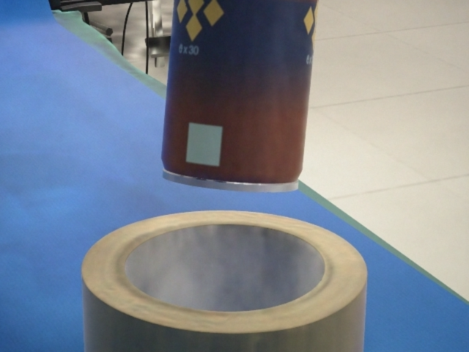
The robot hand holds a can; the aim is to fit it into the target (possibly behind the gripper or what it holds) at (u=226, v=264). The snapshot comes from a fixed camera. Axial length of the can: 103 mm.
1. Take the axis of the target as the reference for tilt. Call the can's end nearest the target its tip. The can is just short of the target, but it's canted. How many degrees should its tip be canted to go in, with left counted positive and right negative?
-4°

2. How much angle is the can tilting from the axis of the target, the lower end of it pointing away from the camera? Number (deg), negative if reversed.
-15

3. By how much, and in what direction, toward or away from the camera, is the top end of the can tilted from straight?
15° away from the camera
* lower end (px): [230, 181]
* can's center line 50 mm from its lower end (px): [242, 46]
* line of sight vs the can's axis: 83 degrees
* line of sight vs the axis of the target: 65 degrees
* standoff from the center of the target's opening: 0.034 m
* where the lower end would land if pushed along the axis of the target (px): [228, 265]
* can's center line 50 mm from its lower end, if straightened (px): [232, 51]
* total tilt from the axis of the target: 15 degrees
